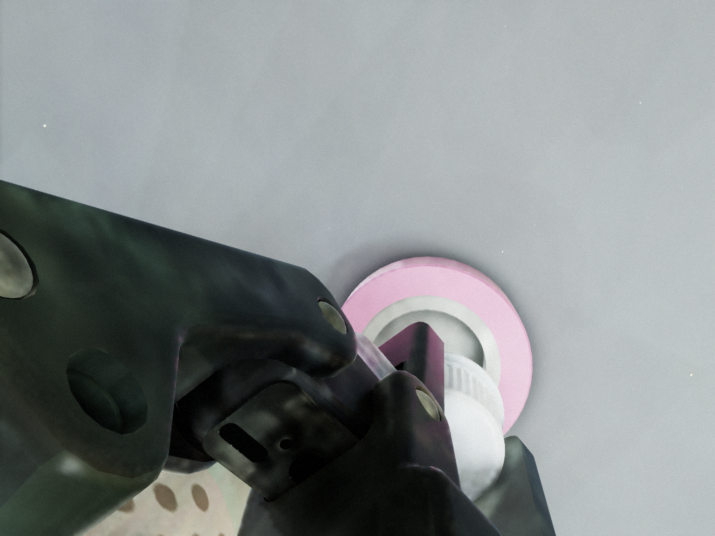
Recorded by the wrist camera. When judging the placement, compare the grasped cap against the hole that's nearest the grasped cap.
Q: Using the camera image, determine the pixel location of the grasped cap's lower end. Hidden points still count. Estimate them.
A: (434, 412)

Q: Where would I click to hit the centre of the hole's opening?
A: (426, 367)

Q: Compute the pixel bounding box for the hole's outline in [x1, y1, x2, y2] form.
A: [368, 309, 485, 423]

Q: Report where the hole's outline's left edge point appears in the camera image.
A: (367, 364)

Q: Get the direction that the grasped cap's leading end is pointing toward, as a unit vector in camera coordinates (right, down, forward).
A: [0.11, -0.26, 0.96]

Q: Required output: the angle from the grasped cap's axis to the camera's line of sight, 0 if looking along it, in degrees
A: 27°

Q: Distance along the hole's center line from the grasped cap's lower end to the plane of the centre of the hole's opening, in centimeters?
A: 3.24 cm

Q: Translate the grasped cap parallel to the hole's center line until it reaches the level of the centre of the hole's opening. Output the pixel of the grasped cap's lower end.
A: (435, 368)

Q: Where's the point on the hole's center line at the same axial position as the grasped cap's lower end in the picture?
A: (424, 411)

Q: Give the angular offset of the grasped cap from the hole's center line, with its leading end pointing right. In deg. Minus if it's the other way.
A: 0

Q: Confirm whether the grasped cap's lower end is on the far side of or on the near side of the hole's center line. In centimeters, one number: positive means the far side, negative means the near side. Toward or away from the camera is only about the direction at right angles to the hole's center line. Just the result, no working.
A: 0.01

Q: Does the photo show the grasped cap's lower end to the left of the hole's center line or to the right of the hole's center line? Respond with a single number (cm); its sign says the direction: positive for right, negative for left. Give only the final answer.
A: 0.22

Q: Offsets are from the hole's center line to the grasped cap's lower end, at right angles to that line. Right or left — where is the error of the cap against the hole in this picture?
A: Right

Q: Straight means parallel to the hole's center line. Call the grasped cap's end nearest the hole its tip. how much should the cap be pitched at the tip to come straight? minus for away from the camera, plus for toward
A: -7°

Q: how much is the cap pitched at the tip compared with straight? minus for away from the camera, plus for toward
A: +7°

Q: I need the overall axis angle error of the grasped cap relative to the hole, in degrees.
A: 7°
